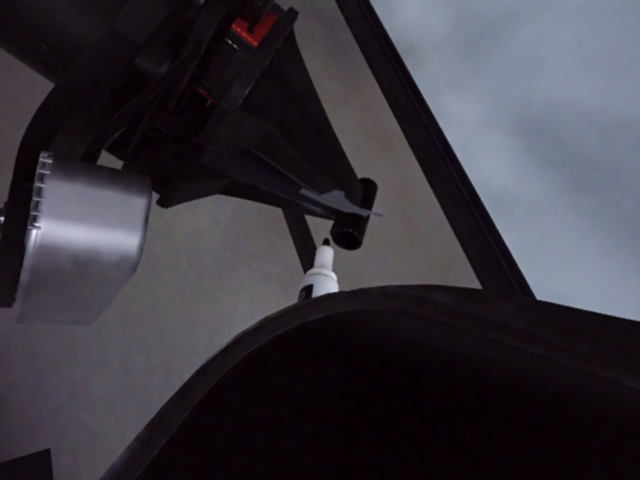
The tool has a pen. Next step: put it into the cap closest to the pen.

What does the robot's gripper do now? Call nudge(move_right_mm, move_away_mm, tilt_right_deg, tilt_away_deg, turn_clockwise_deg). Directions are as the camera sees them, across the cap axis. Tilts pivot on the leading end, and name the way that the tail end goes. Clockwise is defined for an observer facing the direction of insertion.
nudge(8.3, -0.5, -10, 8, 0)
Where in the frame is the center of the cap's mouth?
[346, 240]
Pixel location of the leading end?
[327, 238]
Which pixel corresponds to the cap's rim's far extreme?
[343, 247]
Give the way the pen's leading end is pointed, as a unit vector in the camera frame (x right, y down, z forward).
[0.12, -0.70, 0.71]
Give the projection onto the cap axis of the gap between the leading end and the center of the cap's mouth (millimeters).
2.7
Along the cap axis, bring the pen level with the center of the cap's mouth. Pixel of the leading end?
[328, 234]
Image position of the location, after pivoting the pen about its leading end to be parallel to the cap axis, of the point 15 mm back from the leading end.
[316, 264]
